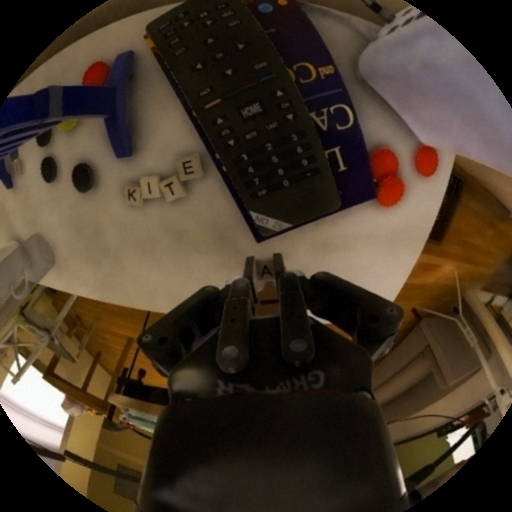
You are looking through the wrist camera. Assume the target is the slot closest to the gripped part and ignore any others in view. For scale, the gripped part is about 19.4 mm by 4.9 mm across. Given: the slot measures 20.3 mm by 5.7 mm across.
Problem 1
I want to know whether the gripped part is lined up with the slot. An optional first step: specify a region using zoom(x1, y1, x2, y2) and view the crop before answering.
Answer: zoom(190, 230, 290, 330)
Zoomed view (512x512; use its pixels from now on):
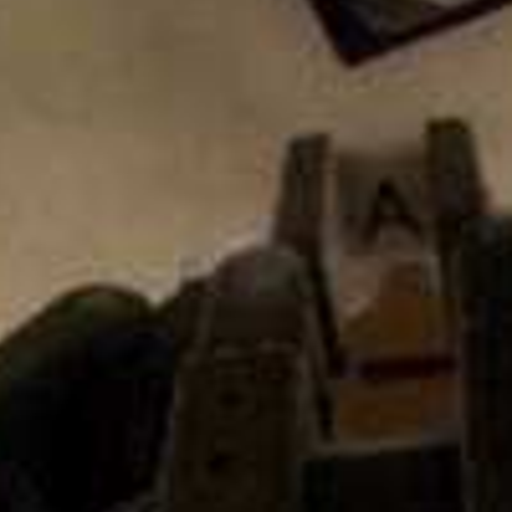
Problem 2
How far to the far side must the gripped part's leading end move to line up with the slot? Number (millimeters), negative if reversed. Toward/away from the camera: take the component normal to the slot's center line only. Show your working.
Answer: Leading end at (396, 250), slot at (410, 367)
Gap along the axis ≈ 33.7 mm
Pushed straight in, it lands at (414, 384)
Its miss has a component of 17.1 px to the near side
Scale that way ≈ 3.89 px/mm
Offset = 17.1 / 3.89 = 4.4 mm
So: +4.4
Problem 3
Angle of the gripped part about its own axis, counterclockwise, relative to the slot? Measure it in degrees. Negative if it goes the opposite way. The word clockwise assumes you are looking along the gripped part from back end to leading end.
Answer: +1
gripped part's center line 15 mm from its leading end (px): (384, 173)
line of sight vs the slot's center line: 43 degrees
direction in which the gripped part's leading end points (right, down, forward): [0.15, 0.88, 0.45]
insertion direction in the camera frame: [0.14, 0.82, 0.56]
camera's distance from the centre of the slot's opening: 20.0 cm
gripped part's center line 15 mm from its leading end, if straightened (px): (386, 179)
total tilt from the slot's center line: 7 degrees
